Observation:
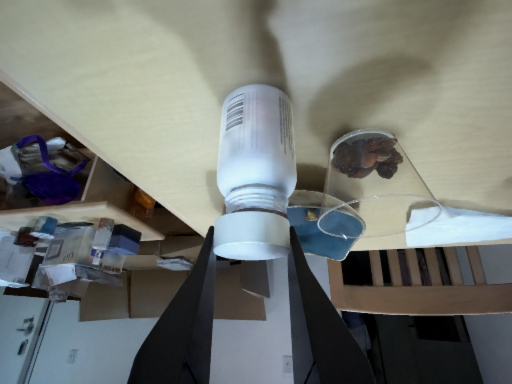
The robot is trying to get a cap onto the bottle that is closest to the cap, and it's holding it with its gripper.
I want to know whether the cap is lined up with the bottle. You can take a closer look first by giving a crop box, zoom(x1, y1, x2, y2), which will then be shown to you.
zoom(200, 150, 320, 270)
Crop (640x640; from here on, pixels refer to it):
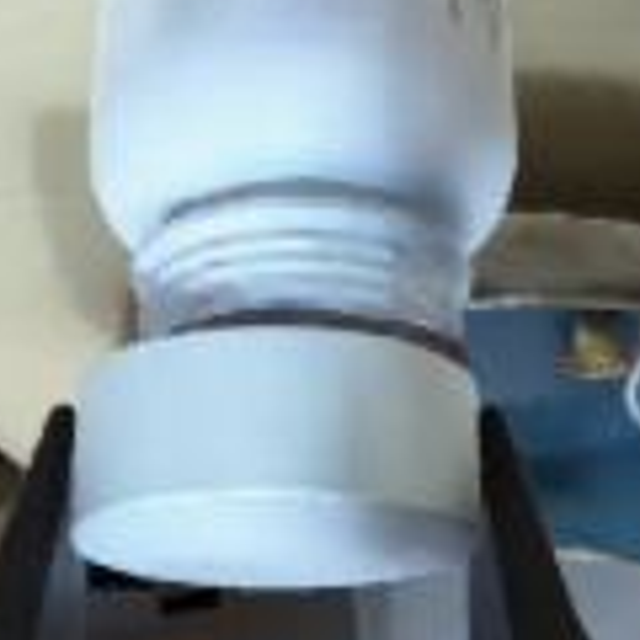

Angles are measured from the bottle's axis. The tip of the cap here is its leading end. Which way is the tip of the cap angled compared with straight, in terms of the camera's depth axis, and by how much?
Toward the camera, 2°
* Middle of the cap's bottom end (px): (277, 396)
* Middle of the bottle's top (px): (303, 379)
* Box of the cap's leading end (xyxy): [76, 324, 476, 452]
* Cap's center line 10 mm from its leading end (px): (276, 484)
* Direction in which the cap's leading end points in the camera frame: [0.00, -0.91, 0.42]
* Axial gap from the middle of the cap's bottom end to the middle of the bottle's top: 1 mm
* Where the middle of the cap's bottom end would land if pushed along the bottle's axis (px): (277, 384)
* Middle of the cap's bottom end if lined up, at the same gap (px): (302, 391)
